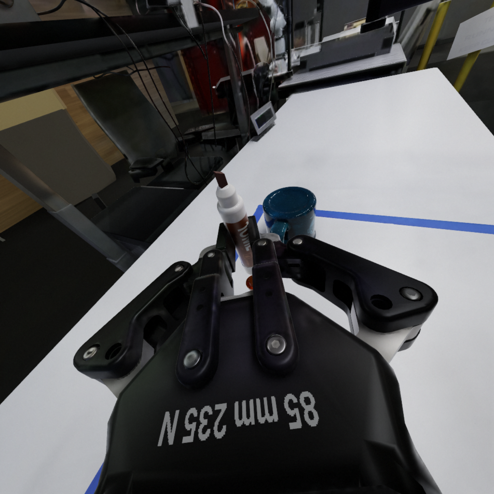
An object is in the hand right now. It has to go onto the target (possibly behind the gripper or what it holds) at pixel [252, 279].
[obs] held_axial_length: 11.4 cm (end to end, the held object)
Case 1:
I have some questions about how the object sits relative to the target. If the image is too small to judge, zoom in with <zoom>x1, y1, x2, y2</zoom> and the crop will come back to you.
<zoom>200, 200, 300, 300</zoom>
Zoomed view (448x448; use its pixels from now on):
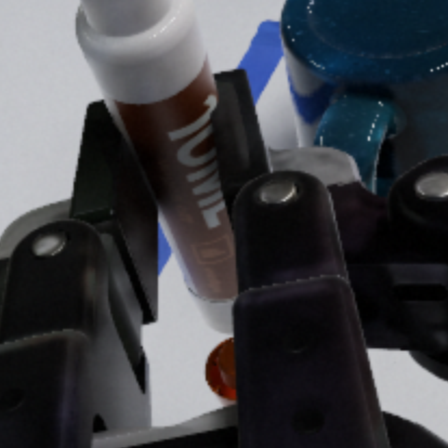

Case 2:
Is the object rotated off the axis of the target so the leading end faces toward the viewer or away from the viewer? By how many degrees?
away, 9 deg

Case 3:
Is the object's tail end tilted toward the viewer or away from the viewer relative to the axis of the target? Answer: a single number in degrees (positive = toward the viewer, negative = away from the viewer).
9

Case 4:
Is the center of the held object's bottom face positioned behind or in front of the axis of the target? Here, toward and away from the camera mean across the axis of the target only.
behind

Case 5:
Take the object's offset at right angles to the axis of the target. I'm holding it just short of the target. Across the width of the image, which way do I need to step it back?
To the left.

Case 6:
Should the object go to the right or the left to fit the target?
It should go to the left.

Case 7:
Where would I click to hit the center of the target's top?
[236, 355]

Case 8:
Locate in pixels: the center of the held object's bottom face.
[235, 300]

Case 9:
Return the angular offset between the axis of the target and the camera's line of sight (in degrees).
33 deg

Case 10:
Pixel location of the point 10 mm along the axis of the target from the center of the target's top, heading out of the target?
[228, 333]

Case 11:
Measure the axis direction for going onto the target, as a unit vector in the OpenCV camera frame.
[0.22, 0.65, 0.73]

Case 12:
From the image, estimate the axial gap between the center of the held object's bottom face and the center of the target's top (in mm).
18.7 mm

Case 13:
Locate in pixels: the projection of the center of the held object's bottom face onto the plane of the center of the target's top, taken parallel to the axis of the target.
[249, 342]

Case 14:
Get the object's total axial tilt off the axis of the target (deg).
9 deg
